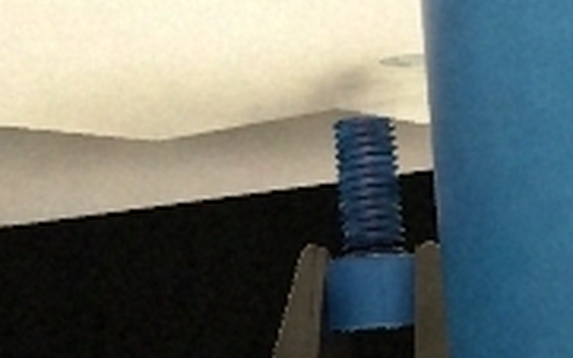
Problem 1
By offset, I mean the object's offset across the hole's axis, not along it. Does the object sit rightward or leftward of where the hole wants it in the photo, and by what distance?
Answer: Leftward, 7.0 mm
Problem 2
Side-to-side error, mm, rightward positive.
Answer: -7.0 mm
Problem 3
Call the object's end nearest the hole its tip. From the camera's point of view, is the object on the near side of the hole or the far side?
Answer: The near side.
